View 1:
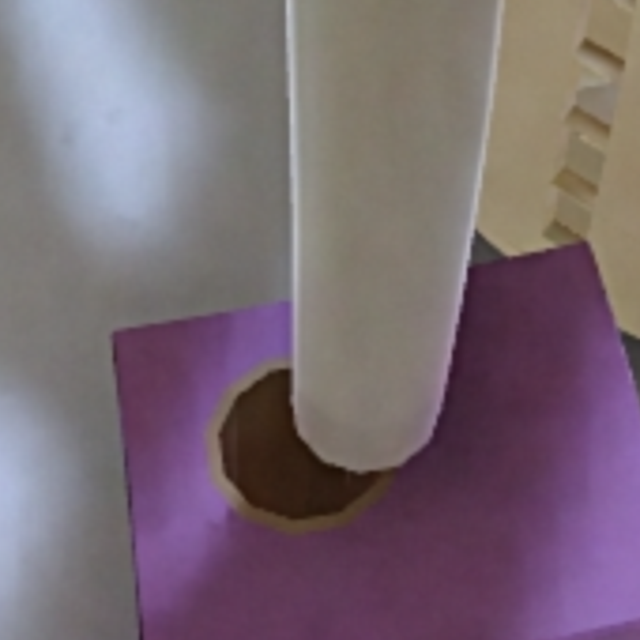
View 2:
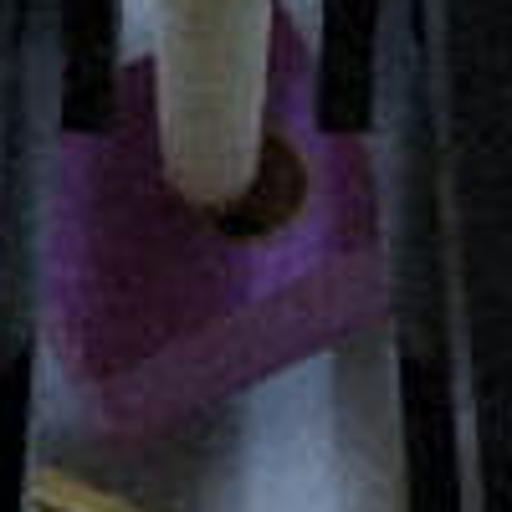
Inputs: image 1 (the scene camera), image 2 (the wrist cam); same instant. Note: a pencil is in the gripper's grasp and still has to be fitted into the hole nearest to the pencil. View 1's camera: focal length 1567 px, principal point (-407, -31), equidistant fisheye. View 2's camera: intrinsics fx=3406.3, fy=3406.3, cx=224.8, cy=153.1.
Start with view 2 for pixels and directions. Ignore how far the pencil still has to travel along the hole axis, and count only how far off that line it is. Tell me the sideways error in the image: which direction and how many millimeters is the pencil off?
Left, 3 mm
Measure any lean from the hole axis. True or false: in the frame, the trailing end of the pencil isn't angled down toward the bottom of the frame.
False
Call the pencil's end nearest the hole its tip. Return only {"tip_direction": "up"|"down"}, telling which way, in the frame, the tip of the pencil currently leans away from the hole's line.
{"tip_direction": "up"}
